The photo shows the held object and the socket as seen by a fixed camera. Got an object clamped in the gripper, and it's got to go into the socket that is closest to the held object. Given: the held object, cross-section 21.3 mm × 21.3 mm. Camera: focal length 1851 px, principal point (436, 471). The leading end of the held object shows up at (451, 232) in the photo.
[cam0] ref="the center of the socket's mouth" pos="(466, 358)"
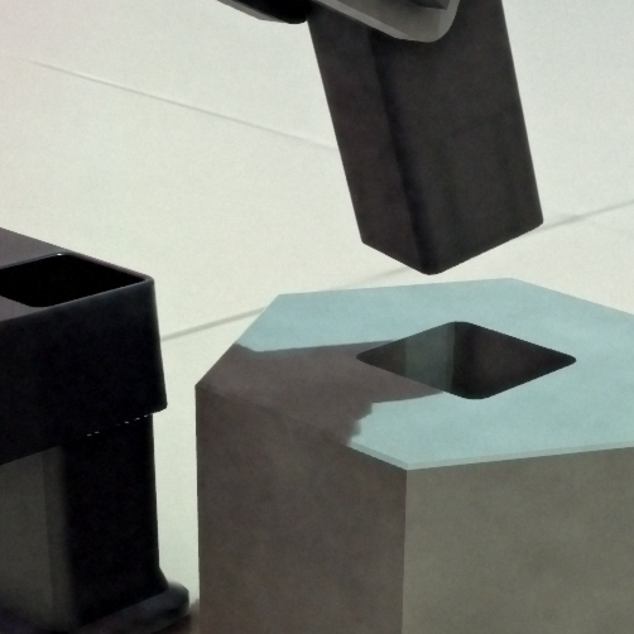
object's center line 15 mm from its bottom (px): (431, 138)
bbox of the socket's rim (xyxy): [348, 318, 583, 402]
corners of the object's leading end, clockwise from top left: (356, 241), (471, 189), (550, 222), (430, 279)
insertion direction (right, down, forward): [-0.03, 0.91, 0.41]
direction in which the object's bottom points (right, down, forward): [0.20, 0.84, 0.51]
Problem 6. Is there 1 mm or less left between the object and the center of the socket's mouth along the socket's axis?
no
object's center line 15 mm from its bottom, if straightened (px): (455, 133)
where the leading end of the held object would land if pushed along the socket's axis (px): (446, 365)
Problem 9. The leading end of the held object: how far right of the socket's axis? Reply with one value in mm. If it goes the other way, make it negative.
-3
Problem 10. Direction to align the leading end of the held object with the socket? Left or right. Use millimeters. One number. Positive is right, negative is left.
3
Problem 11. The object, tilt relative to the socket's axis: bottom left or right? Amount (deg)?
13° right
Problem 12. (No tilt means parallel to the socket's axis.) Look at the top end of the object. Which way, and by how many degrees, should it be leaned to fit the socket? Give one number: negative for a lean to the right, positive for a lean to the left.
-13°
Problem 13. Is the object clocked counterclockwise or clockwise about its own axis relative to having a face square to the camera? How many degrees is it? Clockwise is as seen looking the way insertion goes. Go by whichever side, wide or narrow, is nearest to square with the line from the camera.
28° counterclockwise
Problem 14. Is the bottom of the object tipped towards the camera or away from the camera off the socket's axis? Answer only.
away
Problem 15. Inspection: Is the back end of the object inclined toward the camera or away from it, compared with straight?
The back end is inclined 8° toward the camera.
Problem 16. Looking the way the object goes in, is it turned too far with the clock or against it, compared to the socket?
With it
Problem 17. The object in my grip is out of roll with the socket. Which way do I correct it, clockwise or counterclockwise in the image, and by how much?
Counterclockwise, by 16°.
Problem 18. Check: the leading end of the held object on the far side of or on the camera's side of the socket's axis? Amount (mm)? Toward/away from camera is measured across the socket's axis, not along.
4 mm to the camera's side
